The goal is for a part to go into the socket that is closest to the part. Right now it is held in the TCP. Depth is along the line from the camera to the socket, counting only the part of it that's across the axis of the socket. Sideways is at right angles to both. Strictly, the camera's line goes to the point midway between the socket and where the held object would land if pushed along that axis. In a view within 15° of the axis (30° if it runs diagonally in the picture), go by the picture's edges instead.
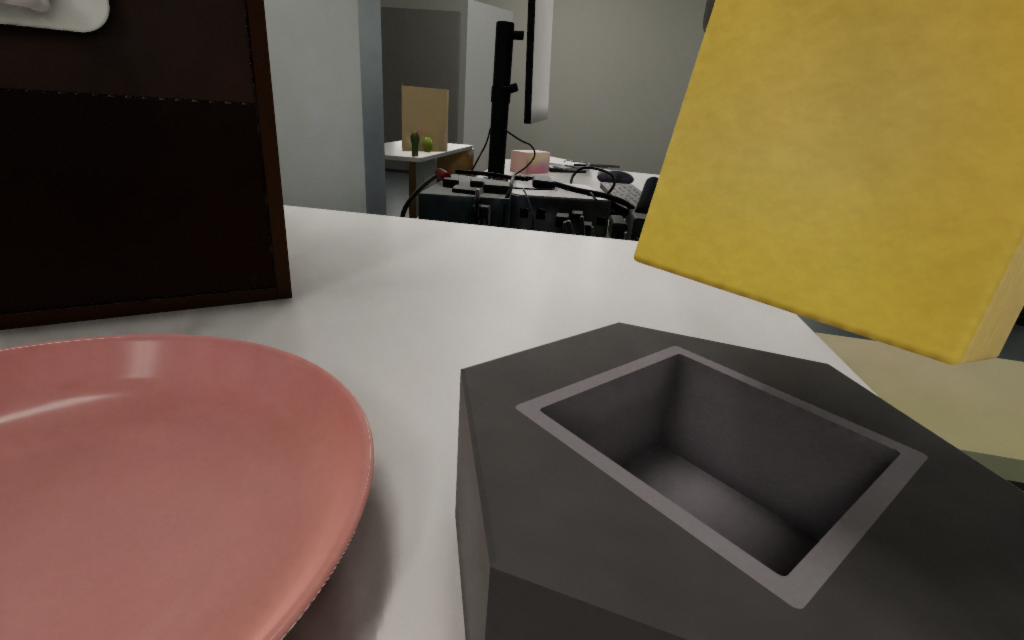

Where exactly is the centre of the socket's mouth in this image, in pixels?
(715, 430)
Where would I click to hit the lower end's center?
(812, 309)
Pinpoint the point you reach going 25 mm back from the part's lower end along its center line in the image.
(858, 198)
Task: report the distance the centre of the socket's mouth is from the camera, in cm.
14.6 cm
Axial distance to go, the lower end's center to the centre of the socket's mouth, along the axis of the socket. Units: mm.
36.0 mm
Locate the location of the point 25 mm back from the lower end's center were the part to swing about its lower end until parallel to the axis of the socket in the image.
(847, 196)
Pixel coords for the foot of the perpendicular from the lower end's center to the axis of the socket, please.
(749, 299)
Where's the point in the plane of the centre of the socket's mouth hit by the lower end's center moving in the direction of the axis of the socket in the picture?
(770, 444)
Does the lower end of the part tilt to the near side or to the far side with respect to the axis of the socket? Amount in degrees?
13° to the near side
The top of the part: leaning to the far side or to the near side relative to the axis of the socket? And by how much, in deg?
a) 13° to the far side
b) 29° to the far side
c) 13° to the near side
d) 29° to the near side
a
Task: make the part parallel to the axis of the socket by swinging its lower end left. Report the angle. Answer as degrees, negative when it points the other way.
-5
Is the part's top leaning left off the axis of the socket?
No
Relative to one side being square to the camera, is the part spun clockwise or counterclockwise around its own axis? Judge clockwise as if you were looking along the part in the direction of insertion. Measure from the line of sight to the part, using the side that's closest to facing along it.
Clockwise
